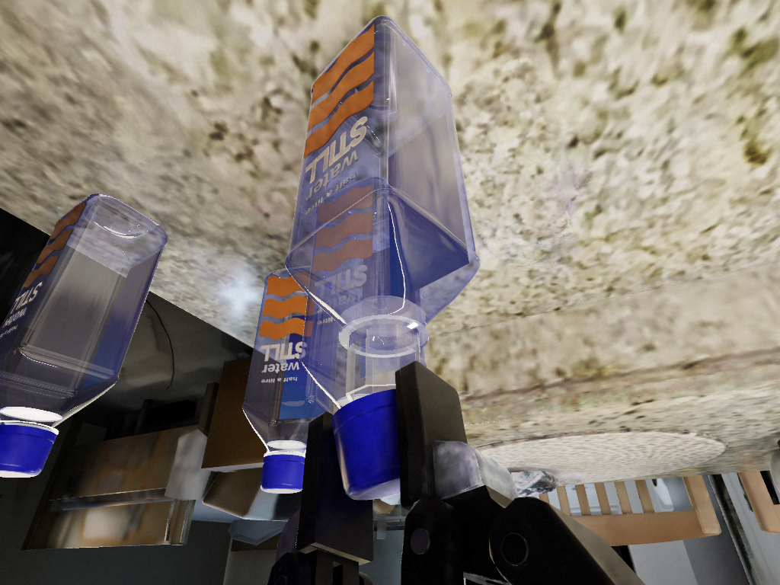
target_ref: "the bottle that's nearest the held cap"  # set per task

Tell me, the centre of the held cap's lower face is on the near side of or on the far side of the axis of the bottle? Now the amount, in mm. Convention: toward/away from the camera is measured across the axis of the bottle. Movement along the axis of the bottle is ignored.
5.2 mm to the near side
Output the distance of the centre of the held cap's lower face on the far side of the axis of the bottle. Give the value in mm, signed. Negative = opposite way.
-5.2
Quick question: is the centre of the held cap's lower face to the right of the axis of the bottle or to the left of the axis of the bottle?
left
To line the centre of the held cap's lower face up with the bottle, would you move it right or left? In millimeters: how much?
0.8 mm right
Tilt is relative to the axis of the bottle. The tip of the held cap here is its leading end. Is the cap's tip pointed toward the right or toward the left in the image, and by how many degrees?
Toward the left, 13°
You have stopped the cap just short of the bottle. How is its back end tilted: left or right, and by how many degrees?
Right, 13°
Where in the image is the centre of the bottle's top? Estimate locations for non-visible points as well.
[384, 397]
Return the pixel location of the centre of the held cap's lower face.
[382, 410]
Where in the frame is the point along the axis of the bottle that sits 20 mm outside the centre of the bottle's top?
[385, 462]
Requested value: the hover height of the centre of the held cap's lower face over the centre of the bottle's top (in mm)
5.7
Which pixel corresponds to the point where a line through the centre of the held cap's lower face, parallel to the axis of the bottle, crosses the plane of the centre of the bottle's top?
[382, 392]
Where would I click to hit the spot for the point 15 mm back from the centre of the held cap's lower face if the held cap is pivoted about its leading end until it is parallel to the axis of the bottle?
[382, 461]
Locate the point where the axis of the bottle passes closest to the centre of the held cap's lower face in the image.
[384, 414]
